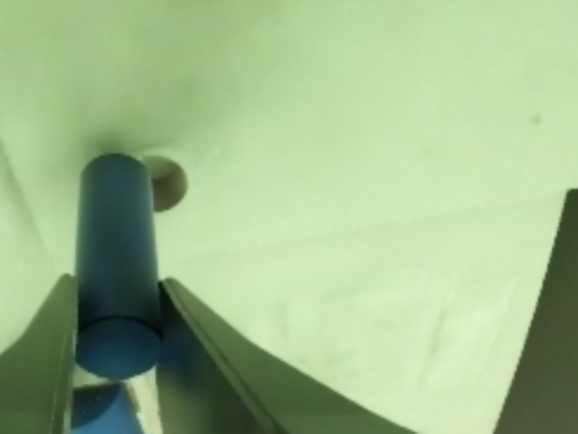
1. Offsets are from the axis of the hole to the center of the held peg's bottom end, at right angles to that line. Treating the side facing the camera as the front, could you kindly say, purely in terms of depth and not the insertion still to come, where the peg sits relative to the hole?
In front of it
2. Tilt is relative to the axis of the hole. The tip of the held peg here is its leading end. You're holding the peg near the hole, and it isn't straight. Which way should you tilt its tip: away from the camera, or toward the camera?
toward
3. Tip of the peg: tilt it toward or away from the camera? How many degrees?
Toward, 3°
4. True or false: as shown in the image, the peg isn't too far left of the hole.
False
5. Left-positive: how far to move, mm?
-8 mm
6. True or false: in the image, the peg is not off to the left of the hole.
False
